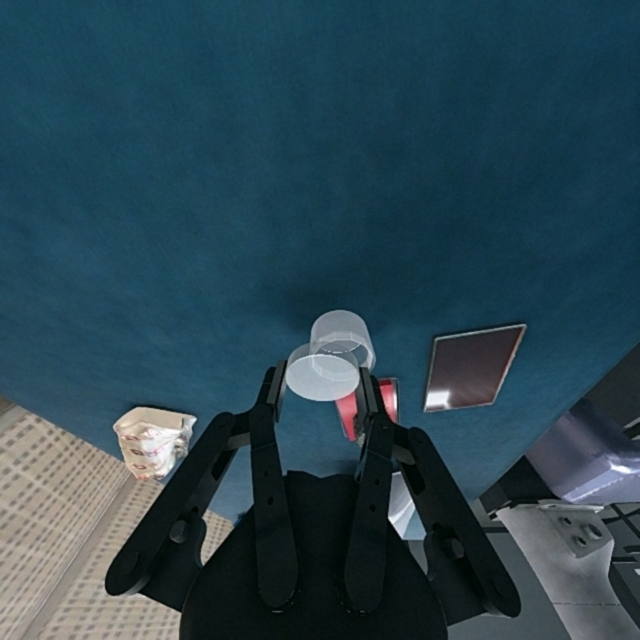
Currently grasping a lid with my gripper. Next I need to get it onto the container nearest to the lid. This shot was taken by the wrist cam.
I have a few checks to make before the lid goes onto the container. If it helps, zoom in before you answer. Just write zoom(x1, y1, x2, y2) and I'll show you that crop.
zoom(220, 250, 400, 430)
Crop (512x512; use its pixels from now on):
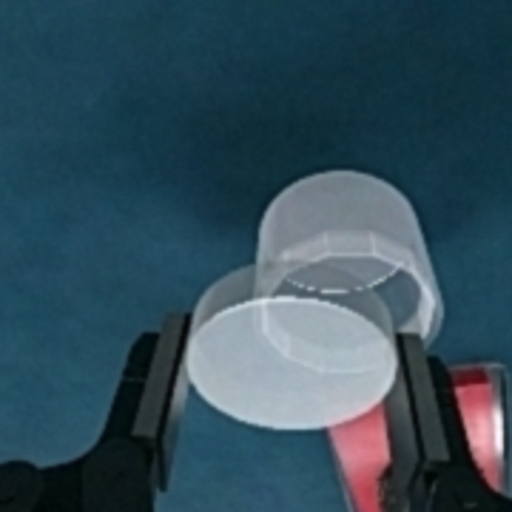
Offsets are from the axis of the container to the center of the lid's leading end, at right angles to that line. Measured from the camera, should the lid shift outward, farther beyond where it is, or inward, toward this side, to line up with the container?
Inward
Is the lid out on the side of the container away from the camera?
Yes
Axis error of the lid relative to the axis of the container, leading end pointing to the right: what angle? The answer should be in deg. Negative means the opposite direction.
1
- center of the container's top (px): [346, 317]
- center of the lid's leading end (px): [291, 333]
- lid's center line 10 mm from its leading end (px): [290, 364]
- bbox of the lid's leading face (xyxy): [192, 260, 392, 393]
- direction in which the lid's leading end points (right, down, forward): [0.04, -0.59, 0.81]
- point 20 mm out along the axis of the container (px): [353, 379]
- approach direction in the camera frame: [0.01, -0.57, 0.82]
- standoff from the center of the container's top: 3.1 mm
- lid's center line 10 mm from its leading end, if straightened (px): [291, 363]
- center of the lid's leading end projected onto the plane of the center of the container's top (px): [291, 325]
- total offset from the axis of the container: 15.3 mm
